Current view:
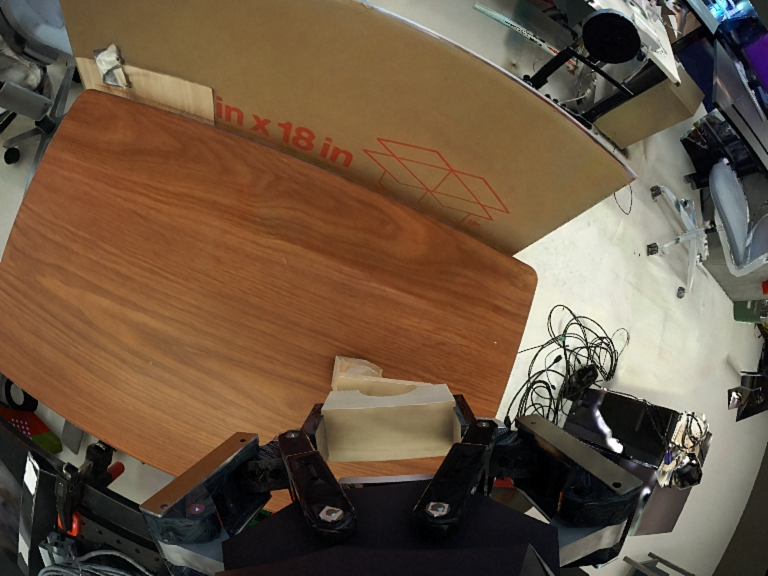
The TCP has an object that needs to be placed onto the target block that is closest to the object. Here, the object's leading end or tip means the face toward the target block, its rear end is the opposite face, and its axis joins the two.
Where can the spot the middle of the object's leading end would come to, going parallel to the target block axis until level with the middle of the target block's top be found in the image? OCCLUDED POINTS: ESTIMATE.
(384, 407)

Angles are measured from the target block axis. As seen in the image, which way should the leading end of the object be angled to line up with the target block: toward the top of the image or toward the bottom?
bottom

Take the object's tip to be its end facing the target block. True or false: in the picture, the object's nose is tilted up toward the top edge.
True

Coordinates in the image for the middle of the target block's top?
(387, 406)

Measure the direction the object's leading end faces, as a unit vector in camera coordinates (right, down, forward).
[0.01, -0.02, 1.00]

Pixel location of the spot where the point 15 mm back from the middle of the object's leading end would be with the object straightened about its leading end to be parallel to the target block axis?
(397, 420)

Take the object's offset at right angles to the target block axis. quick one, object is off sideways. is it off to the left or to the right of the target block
to the left

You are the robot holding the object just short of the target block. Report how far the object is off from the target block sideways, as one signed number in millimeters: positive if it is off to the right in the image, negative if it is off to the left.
-1.7 mm

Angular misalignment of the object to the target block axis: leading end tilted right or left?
Right

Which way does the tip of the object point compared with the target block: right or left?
Right

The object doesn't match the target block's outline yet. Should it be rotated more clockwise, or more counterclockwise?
It should be rotated more clockwise.

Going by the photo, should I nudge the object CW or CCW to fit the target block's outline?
Nudge it 14° CW.

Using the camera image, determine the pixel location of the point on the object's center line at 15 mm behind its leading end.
(389, 423)

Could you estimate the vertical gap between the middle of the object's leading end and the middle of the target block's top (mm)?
11.6

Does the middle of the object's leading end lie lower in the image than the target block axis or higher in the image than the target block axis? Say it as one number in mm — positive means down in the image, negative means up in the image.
0.1

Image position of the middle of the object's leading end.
(389, 412)
